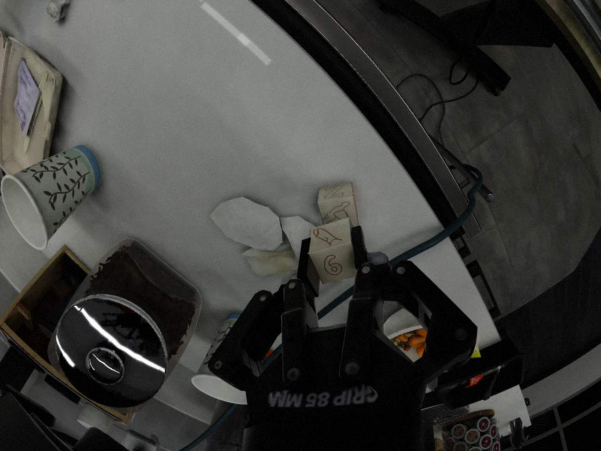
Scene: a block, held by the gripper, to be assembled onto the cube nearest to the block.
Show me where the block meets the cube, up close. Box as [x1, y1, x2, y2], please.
[300, 160, 410, 270]
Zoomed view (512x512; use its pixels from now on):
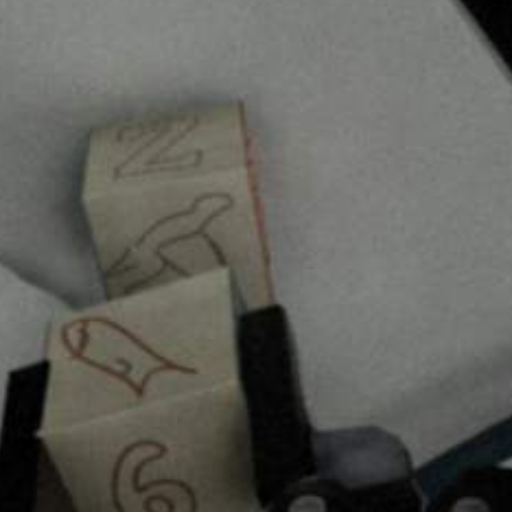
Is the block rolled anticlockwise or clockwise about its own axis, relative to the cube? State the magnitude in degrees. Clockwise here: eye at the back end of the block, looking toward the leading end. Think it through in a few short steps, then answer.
Across its leading end, its midline runs from x=81, y=389 to x=260, y=338
Matched to the cube, that would run from x=77, y=378 to x=263, y=350
So it's rolled about 9° anticlockwise
Final answer: Anticlockwise, 9 deg
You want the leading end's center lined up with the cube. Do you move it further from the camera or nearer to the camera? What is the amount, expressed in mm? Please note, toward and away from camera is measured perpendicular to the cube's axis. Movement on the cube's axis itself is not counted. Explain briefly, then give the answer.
Leading end at x=169, y=364, cube at x=179, y=254
Gap along the axis ≈ 31.4 mm
Pushed straight on, it lands at x=171, y=261
Its miss has a component of 7.6 px further from the camera
Scale that way ≈ 4.71 px/mm
Offset = 7.6 / 4.71 = 1.6 mm
Final answer: Nearer, 1.6 mm
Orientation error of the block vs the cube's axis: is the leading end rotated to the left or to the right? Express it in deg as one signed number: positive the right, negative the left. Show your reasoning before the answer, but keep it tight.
Leading end at x=169, y=364
20 mm back along its center line: x=169, y=444
If it were straight, that would be at x=168, y=444
The difference has a component of 1.4 px to the right
At about 6.74 px/mm, that's 1.4 / 6.74 = 0.2 mm
Its back end leans asin(0.2 / 20) = 1° that way, so its leading end points to the left
Final answer: -1
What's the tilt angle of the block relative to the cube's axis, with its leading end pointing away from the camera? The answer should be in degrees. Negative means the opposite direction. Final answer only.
0
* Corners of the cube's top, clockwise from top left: x=78, y=197, x=250, y=168, x=275, y=309, x=114, y=333
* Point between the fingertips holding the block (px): x=159, y=382
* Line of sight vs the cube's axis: 31 deg
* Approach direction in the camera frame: [0.12, -0.55, 0.82]
